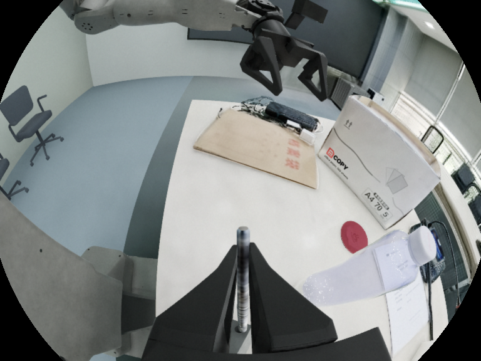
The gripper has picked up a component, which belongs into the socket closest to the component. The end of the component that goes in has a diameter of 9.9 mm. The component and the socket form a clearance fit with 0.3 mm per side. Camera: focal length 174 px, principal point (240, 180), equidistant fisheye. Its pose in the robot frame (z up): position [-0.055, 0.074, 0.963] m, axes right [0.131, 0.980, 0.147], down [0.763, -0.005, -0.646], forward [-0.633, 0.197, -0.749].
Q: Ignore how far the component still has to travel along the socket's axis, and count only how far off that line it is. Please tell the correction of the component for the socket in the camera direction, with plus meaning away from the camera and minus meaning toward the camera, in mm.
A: +5 mm

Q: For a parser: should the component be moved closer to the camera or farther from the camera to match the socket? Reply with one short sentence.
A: It should be moved farther from the camera.

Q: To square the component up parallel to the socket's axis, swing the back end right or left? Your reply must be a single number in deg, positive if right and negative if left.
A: -2

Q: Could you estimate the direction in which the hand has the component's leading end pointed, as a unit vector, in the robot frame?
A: [0.60, 0.04, -0.80]

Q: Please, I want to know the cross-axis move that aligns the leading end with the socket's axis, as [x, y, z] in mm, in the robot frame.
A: [-3.7, -2.7, -3.3]

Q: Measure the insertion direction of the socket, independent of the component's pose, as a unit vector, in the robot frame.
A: [0.63, 0.06, -0.77]

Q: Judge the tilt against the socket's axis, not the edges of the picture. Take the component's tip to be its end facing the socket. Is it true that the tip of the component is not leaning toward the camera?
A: Yes

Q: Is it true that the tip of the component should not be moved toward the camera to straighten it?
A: No

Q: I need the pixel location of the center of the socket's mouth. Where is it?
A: (239, 329)

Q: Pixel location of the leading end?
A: (242, 329)

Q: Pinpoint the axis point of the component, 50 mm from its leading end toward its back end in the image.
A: (242, 304)

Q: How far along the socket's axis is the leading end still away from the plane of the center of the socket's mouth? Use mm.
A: 6 mm

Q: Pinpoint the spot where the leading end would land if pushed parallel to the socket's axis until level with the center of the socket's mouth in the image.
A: (242, 332)

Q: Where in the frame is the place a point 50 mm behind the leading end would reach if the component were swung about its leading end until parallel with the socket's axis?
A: (241, 302)
